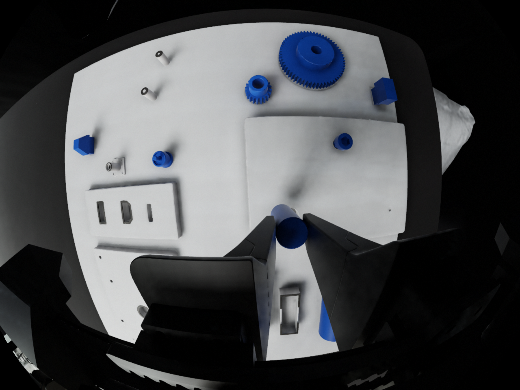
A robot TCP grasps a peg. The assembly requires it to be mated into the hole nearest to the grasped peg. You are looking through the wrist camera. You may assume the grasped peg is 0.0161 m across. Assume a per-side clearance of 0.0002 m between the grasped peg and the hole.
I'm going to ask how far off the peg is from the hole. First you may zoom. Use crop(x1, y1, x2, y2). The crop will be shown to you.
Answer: crop(230, 160, 330, 260)
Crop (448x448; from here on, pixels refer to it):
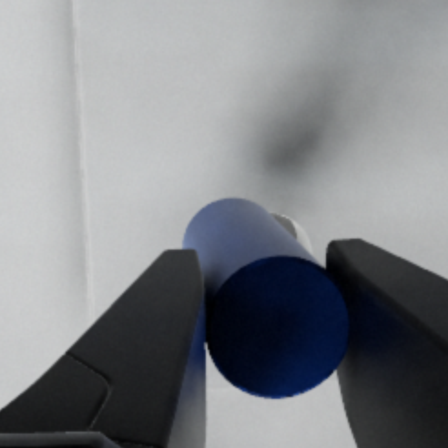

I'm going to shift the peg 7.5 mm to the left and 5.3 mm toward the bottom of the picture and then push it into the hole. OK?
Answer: Not yet. That move goes the wrong way. Shift the peg 7.5 mm to the right and 5.3 mm toward the bottom of the picture. Then slide it straight in.

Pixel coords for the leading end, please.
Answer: (232,247)

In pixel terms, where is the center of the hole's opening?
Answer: (265,259)

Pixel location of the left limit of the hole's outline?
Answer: (217,260)

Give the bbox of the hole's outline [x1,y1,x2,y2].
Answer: [218, 213, 310, 305]

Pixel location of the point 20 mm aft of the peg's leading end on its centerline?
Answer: (247,272)

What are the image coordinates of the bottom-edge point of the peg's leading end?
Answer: (231,295)

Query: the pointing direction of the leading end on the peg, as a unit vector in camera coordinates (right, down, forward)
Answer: [0.00, -0.08, 1.00]

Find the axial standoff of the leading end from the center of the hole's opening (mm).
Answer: 13.5

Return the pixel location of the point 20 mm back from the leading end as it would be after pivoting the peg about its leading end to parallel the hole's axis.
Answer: (247,276)

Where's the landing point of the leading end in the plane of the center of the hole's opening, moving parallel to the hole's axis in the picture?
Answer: (223,231)

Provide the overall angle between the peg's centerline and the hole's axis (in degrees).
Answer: 2
